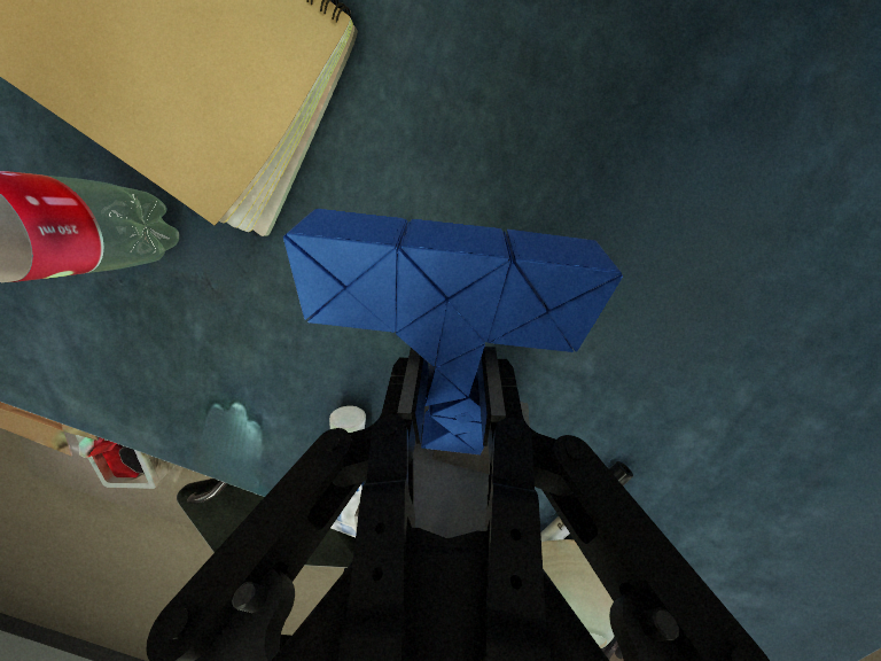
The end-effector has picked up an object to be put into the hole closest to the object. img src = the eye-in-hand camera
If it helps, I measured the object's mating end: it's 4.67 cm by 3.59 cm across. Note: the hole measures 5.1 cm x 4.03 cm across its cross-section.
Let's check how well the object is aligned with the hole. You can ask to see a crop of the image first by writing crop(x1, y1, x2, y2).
crop(250, 150, 660, 560)
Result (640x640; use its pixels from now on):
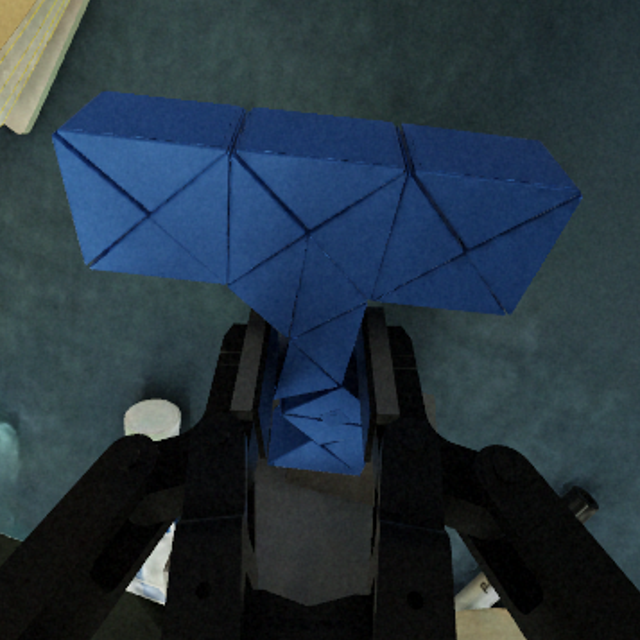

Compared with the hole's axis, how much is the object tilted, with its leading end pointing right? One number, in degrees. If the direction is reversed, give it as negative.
1

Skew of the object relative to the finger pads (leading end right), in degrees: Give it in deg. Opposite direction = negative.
-7

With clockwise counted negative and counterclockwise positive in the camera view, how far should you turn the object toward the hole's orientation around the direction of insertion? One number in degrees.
-8°

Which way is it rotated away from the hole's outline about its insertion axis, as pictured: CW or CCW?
CCW

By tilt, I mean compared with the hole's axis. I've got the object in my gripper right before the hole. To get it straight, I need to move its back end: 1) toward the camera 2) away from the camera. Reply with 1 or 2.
2

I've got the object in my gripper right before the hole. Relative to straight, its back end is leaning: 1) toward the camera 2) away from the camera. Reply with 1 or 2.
1

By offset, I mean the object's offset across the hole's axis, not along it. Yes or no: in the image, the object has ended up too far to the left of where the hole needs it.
Yes

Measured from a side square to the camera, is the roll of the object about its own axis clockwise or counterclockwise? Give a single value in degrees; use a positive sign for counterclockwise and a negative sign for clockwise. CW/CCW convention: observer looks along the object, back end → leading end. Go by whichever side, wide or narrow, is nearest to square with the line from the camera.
10
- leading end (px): (318, 415)
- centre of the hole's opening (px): (345, 438)
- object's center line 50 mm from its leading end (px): (337, 328)
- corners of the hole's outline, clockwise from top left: (307, 380), (395, 401), (393, 511), (284, 483)
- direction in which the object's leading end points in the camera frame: [-0.09, 0.75, 0.66]
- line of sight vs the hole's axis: 37 deg
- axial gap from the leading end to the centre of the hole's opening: 12.1 mm
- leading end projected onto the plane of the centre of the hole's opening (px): (313, 434)
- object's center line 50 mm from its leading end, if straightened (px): (343, 319)
